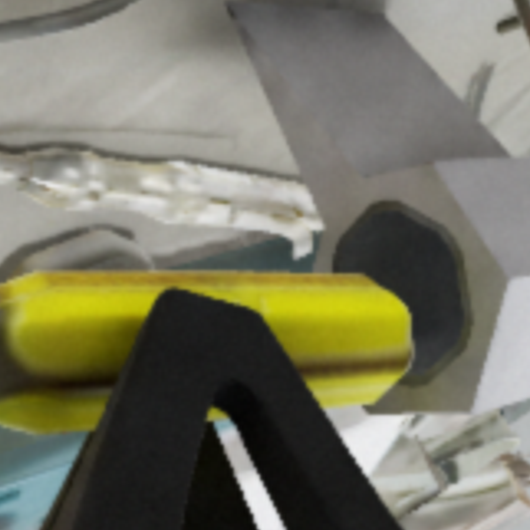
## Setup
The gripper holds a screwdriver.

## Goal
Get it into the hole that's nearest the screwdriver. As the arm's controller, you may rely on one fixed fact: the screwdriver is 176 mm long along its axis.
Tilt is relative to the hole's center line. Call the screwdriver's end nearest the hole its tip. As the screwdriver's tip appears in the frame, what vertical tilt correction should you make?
Tip tilted up
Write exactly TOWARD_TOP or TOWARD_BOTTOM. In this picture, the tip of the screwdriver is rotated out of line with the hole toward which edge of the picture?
TOWARD_BOTTOM
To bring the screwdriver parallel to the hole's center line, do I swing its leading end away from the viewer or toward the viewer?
Away
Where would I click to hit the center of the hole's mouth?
[398, 291]
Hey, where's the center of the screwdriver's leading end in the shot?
[390, 339]
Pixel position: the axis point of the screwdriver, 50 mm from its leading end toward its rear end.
[105, 344]
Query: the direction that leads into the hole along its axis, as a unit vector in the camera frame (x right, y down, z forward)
[0.72, 0.01, 0.69]
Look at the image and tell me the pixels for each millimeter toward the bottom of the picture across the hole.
6.4
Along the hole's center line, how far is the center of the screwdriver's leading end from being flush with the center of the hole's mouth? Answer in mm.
3 mm
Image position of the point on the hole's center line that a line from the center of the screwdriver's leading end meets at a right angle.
[384, 294]
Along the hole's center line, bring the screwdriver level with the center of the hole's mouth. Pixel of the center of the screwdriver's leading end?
[404, 336]
